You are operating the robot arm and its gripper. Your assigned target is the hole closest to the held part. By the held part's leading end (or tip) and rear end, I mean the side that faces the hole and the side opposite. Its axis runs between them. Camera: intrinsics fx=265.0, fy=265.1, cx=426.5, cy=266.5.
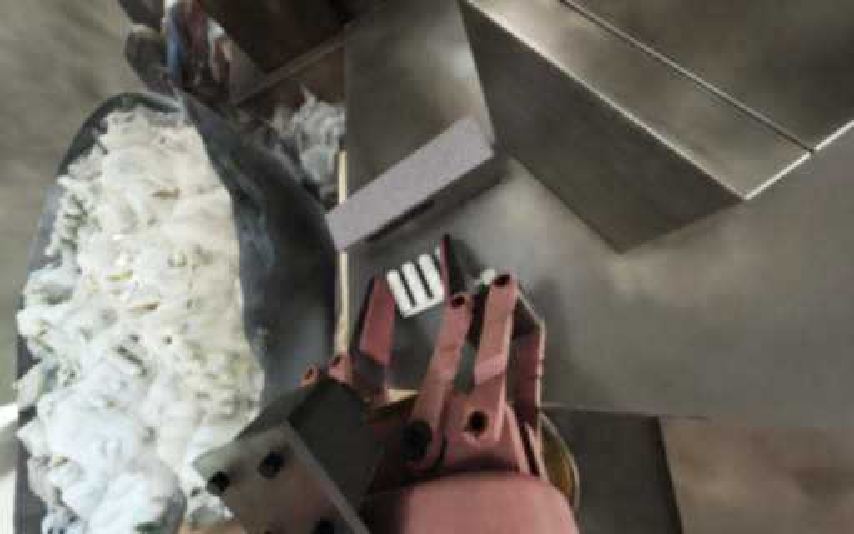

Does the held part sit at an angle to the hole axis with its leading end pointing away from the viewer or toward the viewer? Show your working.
If it were straight, the held part would be seen about 75° from end-on
It's seen about 79° from end-on
Its rear end leans 79 - 75 = 4° away from the viewer, so its leading end points toward the viewer
=> toward
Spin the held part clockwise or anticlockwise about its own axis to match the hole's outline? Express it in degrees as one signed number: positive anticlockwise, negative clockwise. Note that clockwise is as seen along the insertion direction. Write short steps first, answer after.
Across its leading end, its midline runs from [387, 274] to [445, 244]
Matched to the hole, that would run from [386, 274] to [445, 244]
So it's rolled about 1° anticlockwise
=> -1
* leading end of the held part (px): [414, 260]
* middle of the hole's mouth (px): [398, 223]
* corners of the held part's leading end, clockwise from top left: [384, 275], [443, 244], [446, 244], [389, 274]
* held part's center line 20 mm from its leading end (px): [426, 288]
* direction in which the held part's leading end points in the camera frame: [-0.40, -0.91, 0.15]
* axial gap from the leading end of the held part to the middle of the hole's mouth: 20.0 mm
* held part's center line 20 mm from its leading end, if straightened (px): [426, 288]
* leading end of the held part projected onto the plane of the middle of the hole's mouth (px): [403, 234]
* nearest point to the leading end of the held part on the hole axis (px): [411, 252]
